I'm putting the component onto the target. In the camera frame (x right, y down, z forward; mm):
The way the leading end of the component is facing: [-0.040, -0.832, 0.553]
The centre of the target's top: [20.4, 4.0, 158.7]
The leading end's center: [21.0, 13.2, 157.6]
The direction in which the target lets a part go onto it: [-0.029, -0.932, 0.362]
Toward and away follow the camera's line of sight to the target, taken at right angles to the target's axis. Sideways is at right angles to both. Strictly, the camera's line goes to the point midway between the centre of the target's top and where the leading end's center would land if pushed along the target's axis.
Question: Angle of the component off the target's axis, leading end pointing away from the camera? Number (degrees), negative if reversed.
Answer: 12
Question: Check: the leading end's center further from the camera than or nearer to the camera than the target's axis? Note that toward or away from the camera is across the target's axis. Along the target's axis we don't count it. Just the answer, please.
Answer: further
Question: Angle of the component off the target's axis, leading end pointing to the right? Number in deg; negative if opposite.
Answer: -2
